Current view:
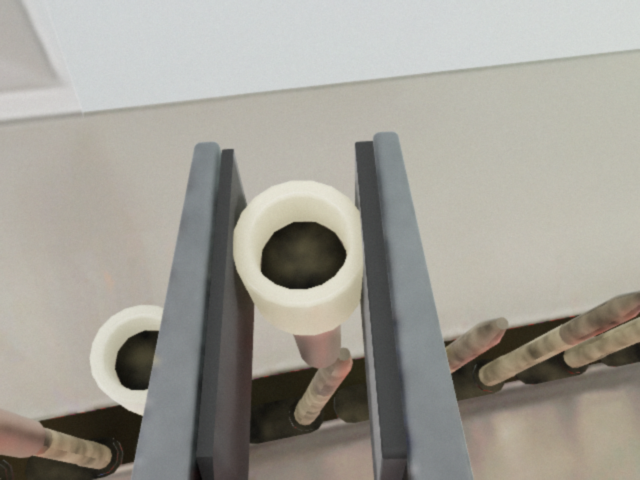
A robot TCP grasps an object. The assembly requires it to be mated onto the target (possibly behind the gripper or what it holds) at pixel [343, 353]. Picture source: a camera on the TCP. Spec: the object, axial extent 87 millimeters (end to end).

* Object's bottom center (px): [320, 347]
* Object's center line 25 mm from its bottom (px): [316, 328]

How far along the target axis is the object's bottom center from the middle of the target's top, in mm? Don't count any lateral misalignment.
Unclear when looking along the axis: probably 0 to 12 mm. A side view would settle it.
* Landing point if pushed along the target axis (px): [318, 351]
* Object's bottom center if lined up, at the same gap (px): [346, 350]

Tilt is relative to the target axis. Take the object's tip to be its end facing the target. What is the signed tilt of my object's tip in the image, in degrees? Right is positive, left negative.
7.9°

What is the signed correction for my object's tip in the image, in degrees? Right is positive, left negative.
-7.9°

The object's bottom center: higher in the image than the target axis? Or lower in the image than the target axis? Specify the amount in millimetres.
0.7 mm higher

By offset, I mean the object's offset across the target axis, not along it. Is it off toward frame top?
Yes

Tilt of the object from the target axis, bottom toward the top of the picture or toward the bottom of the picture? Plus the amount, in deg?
1.8 degrees up

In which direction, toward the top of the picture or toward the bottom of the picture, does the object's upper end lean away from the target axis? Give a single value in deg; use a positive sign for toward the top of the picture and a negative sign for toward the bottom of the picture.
-1.8
